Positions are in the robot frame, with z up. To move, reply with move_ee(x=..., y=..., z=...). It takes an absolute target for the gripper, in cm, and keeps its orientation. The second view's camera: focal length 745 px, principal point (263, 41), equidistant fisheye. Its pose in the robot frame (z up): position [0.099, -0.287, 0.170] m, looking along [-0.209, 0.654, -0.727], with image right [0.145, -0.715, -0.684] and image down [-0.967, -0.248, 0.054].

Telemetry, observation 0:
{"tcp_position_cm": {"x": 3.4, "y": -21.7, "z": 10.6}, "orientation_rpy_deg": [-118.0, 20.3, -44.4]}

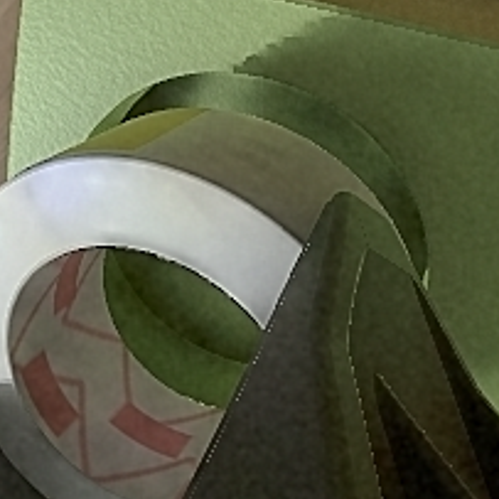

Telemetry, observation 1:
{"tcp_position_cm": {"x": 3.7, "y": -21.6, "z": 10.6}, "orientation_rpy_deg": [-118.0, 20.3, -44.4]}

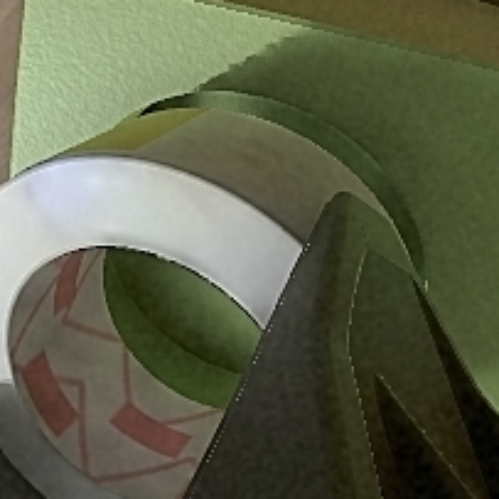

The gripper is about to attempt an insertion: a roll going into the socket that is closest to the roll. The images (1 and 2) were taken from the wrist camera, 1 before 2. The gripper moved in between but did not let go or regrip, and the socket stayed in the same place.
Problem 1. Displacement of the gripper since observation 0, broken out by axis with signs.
{"x": 0.3, "y": 0.1, "z": 0.0}
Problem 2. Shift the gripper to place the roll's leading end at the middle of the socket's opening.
move_ee(x=3.7, y=-21.1, z=9.7)
